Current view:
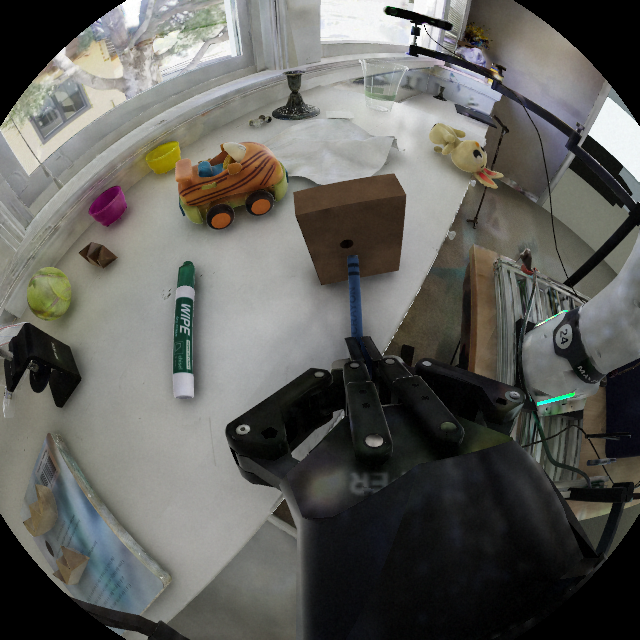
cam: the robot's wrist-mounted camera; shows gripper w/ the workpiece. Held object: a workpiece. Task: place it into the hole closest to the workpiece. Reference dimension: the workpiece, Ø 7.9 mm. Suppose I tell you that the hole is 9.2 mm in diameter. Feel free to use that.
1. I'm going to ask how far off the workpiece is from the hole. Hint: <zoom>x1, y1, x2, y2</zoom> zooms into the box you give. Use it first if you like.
<zoom>300, 200, 400, 300</zoom>
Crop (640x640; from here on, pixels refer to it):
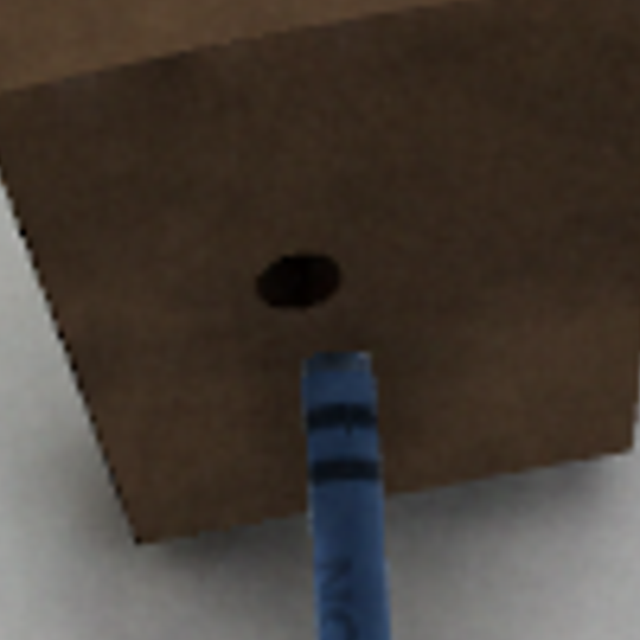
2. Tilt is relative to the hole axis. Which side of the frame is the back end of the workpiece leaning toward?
Left
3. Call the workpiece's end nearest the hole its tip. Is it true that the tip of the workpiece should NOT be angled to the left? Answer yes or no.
no
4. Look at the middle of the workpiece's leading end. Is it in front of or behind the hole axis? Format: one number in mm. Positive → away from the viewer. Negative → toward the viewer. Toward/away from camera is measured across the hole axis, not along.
+7.9
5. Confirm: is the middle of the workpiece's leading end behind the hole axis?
Yes
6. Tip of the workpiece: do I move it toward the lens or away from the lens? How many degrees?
Away from the lens, 21°
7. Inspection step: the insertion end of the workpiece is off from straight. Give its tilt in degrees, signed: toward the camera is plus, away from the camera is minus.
21°
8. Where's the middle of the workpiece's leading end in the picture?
(336,358)
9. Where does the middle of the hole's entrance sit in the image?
(299,282)
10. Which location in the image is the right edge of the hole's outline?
(341,272)
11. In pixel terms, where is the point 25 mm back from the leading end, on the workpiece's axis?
(351,586)
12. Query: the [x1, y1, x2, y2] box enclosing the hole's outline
[256, 253, 341, 310]
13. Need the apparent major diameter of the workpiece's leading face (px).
68 px
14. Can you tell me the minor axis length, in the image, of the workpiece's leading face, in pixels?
19 px
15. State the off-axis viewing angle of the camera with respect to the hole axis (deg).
50 degrees
